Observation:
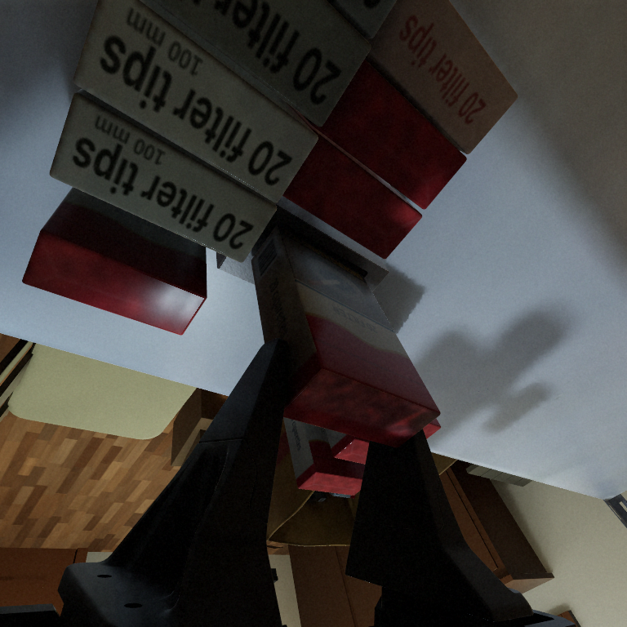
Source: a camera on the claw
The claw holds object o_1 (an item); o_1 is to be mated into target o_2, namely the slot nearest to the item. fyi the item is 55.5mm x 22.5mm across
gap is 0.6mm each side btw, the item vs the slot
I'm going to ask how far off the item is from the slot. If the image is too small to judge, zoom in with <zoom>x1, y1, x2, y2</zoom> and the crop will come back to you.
<zoom>140, 160, 440, 460</zoom>
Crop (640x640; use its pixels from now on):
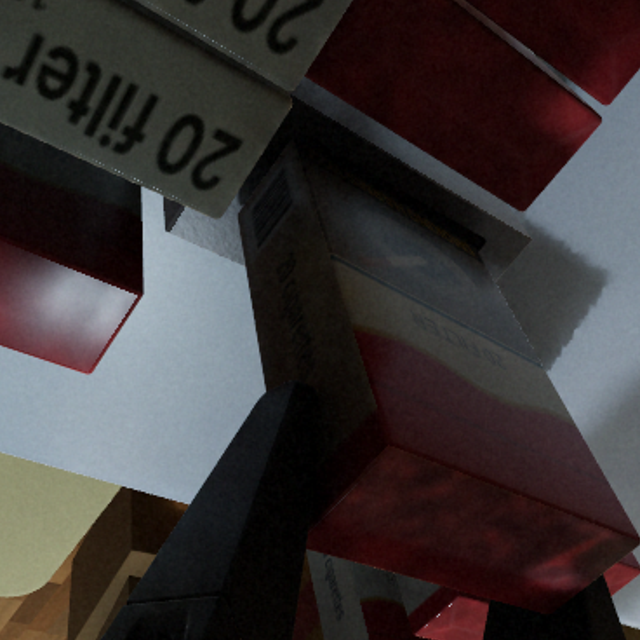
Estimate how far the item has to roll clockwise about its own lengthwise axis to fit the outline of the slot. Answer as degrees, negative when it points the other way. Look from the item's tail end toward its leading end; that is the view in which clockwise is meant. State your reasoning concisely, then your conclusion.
Across its leading end, its midline runs from (334, 266) to (392, 195)
Matched to the slot, that would run from (335, 267) to (391, 195)
So it's rolled about 2° clockwise
=> -2
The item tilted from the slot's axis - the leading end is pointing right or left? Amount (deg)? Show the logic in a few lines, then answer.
Leading end at (362, 232)
50 mm back along its center line: (417, 376)
If it were straight, that would be at (422, 373)
The difference has a component of 5.7 px left
At about 5.39 px/mm, that's 5.7 / 5.39 = 1.1 mm
Its tail end leans asin(1.1 / 50) = 1° that way, so its leading end points right
=> Right, 1°
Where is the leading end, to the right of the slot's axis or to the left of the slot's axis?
Left
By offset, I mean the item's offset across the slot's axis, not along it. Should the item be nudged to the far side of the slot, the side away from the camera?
Yes
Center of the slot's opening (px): (373, 229)
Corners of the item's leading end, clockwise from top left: (292, 134), (476, 247), (419, 310), (234, 215)
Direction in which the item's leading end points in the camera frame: [-0.21, -0.63, 0.75]
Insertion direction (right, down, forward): [-0.23, -0.62, 0.75]
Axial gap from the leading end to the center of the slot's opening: 2.8 mm
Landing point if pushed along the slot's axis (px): (359, 225)
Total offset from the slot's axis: 3.6 mm
